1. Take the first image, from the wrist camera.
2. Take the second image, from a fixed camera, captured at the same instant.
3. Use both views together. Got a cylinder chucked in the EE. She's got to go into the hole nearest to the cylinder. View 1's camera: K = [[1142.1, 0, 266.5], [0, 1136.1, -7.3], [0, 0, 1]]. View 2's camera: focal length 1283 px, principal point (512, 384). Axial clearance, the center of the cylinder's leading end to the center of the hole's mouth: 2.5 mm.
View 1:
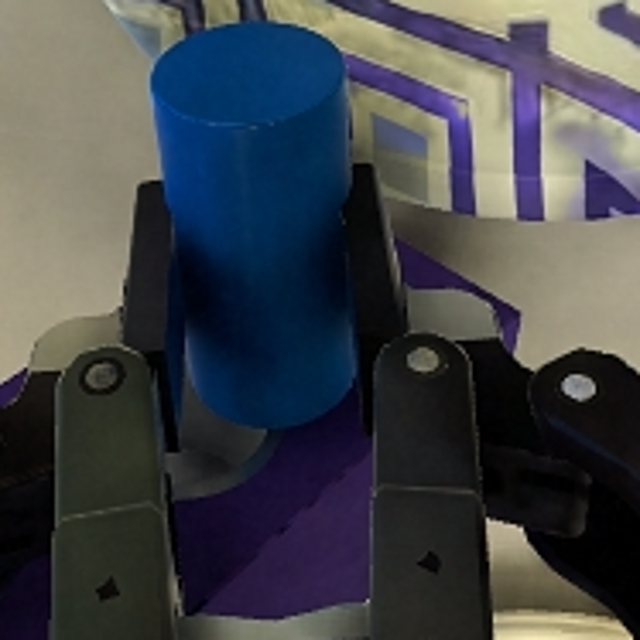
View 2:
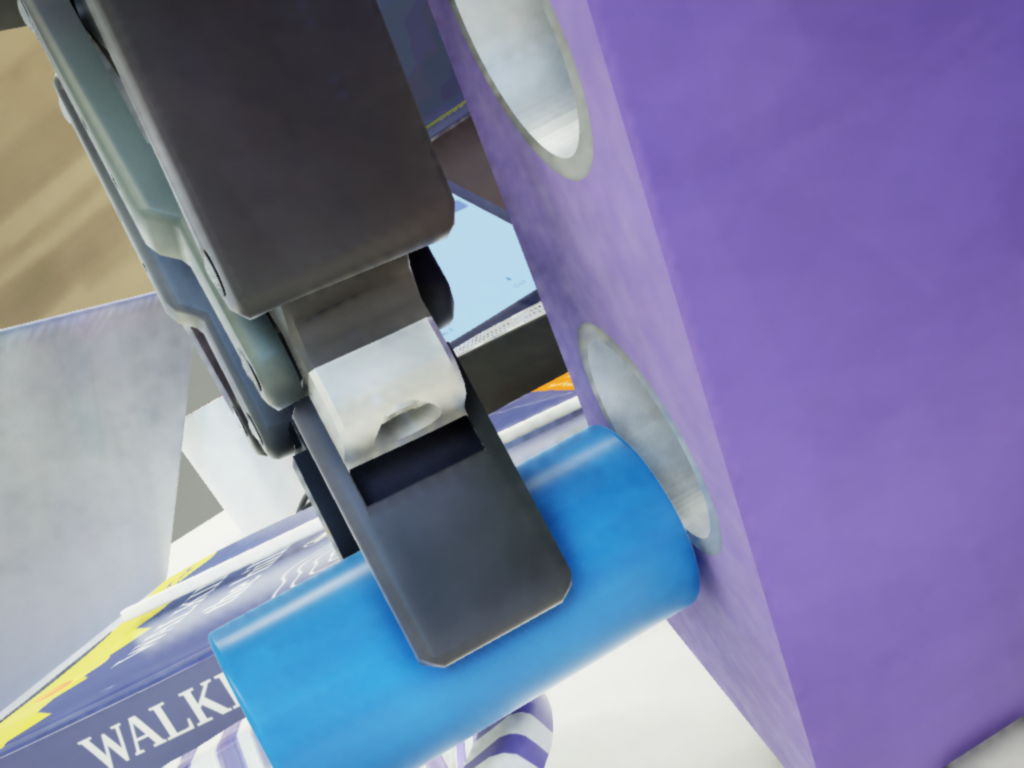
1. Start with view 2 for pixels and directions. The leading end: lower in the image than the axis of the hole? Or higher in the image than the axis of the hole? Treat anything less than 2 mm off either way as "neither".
lower
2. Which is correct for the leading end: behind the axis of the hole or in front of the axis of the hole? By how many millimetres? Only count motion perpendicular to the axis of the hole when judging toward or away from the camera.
behind, 15.5 mm
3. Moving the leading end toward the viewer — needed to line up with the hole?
yes
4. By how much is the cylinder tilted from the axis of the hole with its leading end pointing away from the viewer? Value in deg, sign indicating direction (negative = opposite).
7
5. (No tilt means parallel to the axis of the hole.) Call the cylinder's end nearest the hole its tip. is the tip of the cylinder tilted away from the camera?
yes
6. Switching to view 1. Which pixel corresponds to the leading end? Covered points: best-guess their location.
(273, 363)
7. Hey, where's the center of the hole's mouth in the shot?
(180, 408)
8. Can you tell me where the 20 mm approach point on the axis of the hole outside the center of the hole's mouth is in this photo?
(181, 319)
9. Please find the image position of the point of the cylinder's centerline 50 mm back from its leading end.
(251, 124)
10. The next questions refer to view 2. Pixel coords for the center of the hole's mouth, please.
(646, 439)
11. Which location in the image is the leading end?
(641, 512)
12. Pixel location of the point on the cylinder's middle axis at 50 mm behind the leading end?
(330, 693)
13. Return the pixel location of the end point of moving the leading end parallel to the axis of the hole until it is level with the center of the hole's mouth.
(656, 503)
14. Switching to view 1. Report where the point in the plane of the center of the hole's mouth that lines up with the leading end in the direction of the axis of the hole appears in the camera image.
(273, 373)
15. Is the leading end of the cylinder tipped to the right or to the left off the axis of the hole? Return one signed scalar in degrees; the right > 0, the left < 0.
7
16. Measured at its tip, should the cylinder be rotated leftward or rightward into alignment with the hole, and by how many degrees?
Leftward, 7°
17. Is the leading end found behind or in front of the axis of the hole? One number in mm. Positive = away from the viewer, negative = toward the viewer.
8.4
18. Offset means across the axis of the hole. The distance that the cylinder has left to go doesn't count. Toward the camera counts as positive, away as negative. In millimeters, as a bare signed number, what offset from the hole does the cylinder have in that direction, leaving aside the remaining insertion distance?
-8.4
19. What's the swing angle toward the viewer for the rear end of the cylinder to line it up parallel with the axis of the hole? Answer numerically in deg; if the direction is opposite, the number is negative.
0
